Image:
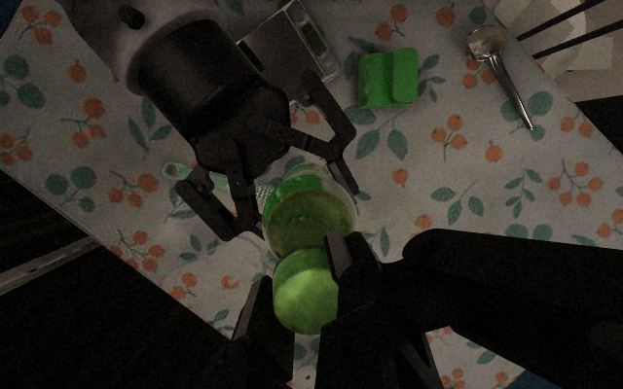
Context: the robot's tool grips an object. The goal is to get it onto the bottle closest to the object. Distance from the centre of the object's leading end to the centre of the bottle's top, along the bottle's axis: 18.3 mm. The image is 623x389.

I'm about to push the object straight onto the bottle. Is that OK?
No. Tilt the object's tail end 7° left and 10° closer to the camera, pivoting on its leading end. Move the object 2.6 mm closer to the camera. Then push it straight on.
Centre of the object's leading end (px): (309, 276)
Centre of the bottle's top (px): (309, 254)
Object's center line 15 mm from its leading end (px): (314, 301)
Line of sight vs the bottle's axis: 21°
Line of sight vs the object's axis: 36°
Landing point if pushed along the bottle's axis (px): (309, 259)
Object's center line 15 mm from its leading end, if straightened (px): (309, 294)
